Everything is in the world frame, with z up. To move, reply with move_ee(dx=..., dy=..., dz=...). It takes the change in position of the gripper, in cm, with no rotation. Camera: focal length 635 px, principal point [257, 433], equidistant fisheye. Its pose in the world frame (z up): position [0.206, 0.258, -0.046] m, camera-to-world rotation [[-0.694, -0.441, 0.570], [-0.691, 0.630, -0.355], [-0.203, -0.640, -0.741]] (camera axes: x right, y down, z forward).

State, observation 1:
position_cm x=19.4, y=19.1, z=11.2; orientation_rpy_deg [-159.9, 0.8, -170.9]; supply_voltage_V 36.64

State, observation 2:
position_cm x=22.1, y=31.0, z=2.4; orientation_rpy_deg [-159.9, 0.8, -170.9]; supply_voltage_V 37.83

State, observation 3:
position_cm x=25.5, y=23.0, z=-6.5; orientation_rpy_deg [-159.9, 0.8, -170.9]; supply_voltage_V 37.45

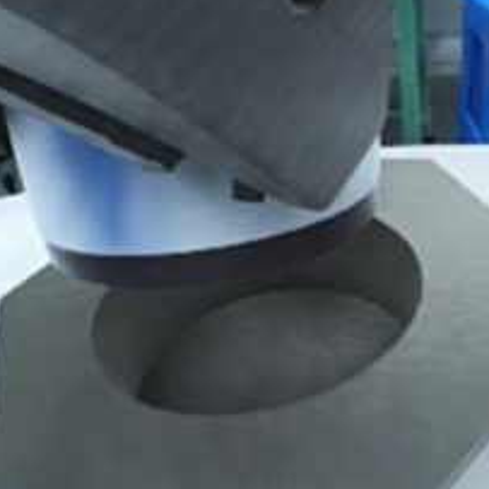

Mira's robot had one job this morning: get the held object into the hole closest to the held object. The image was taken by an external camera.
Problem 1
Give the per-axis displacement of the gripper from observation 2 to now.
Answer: x=3.4, y=-8.0, z=-8.9

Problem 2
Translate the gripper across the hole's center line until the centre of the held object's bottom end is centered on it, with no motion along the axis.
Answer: move_ee(dx=-0.2, dy=-0.1, dz=0.0)

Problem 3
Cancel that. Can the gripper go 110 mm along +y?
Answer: move_ee(dx=0.0, dy=11.0, dz=0.0)
